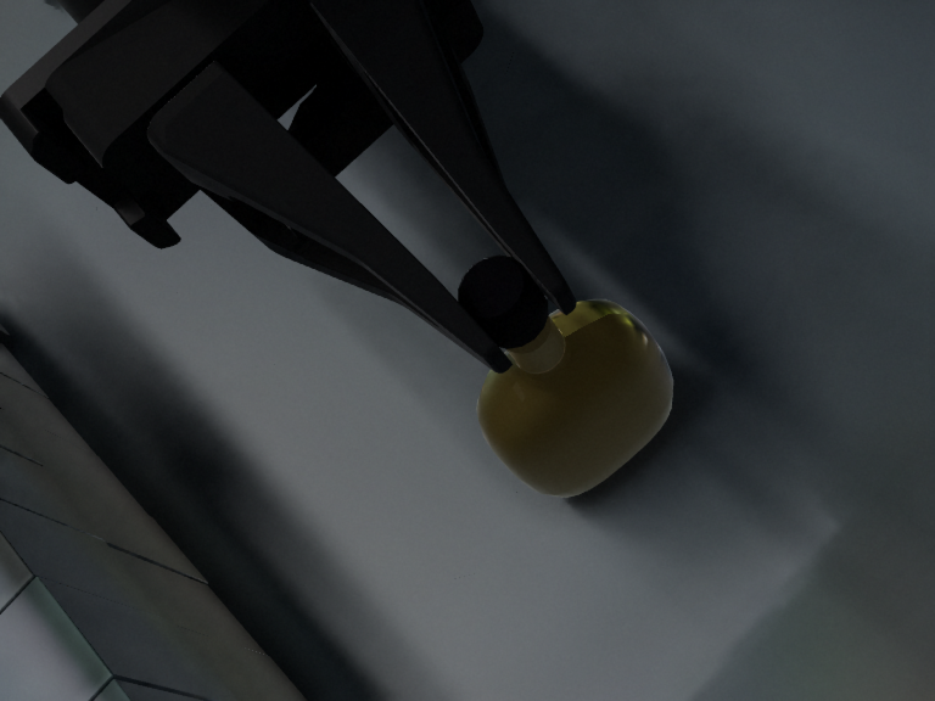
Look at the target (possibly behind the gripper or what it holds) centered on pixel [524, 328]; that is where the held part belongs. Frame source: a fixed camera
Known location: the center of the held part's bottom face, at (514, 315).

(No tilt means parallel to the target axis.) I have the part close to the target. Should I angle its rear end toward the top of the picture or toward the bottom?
Bottom
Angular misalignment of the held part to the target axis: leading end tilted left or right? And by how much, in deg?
2° right
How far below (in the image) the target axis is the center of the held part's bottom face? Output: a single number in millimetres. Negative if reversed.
0
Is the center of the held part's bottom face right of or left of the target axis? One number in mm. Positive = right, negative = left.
0
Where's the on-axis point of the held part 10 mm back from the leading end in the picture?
(498, 295)
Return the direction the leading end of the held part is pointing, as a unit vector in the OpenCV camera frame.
[0.35, 0.38, 0.86]
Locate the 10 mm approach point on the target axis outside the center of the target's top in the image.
(510, 309)
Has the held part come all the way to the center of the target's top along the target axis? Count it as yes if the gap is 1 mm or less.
No
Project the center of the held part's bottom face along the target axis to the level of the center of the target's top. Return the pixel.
(523, 328)
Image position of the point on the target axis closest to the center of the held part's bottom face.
(514, 315)
